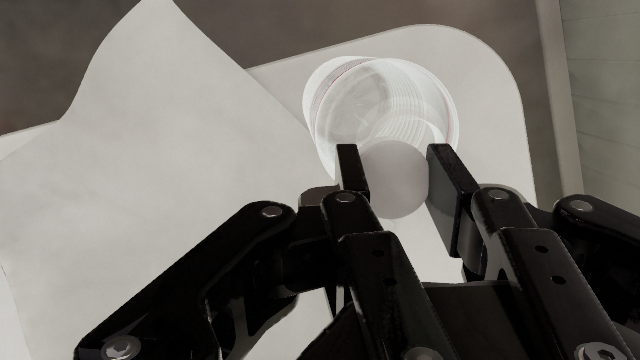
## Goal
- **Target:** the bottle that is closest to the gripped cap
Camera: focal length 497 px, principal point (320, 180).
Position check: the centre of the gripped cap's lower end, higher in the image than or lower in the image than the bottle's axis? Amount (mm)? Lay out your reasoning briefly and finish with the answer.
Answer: Leading end at (385, 174), bottle at (405, 146)
Gap along the axis ≈ 15.0 mm
Pushed straight on, it lands at (377, 165)
Its miss has a component of 18.5 px toward the bottom of the picture
Scale that way ≈ 2.55 px/mm
Offset = 18.5 / 2.55 = 7.3 mm
Final answer: lower, 7.3 mm

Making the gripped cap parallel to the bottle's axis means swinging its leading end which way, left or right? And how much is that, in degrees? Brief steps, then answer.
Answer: Leading end at (385, 174)
10 mm back along its center line: (390, 179)
If it were straight, that would be at (392, 182)
The difference has a component of 1.6 px left
At about 2.93 px/mm, that's 1.6 / 2.93 = 0.5 mm
Its rear end leans asin(0.5 / 10) = 3° that way, so its leading end points right
Final answer: left, 3°

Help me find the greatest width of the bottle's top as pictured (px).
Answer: 76 px

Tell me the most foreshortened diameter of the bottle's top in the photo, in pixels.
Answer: 71 px

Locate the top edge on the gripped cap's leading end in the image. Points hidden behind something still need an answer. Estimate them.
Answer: (386, 136)

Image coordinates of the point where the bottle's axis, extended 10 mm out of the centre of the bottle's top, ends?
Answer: (412, 151)

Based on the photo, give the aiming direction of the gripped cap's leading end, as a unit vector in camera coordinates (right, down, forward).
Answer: [-0.03, -0.17, 0.99]

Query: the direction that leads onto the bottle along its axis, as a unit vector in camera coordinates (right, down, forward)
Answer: [-0.08, -0.25, 0.96]
